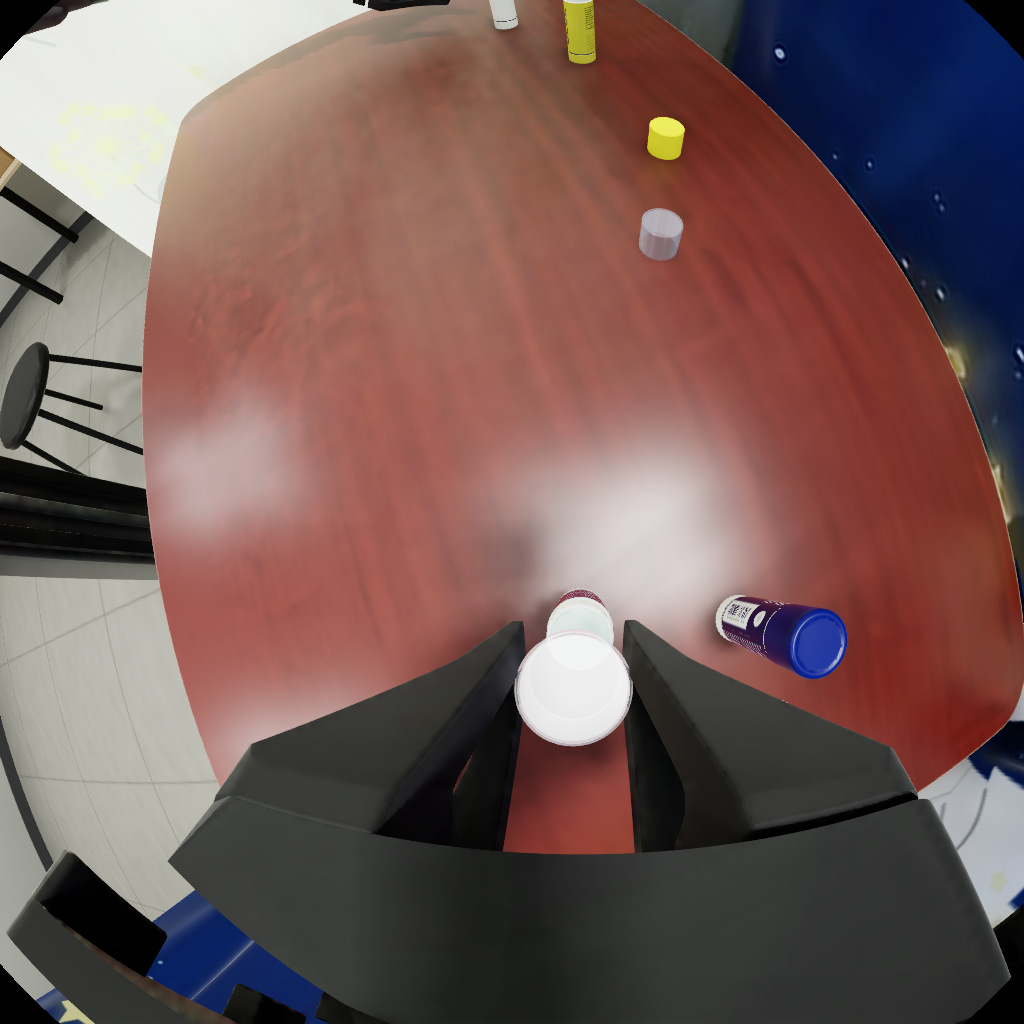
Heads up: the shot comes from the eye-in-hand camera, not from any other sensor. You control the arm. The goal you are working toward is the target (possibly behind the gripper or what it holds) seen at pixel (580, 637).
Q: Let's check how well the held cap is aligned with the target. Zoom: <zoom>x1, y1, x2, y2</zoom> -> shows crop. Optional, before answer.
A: <zoom>480, 570, 670, 760</zoom>
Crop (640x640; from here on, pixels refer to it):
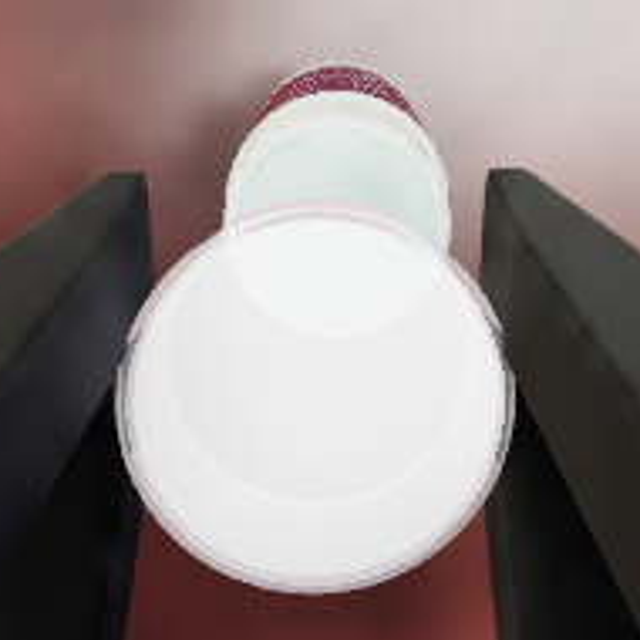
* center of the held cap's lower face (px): (317, 356)
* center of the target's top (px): (336, 227)
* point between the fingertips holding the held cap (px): (316, 244)
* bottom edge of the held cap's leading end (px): (314, 512)
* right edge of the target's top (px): (451, 226)
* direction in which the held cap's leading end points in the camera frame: [0.14, 0.22, 0.97]
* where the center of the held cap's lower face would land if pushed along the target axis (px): (322, 277)
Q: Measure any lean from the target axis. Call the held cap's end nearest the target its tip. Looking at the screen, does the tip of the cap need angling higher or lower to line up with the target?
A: Higher
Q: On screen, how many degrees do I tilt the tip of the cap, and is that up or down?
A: 6°, up
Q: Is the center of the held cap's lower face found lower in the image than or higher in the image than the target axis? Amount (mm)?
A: lower, 5 mm
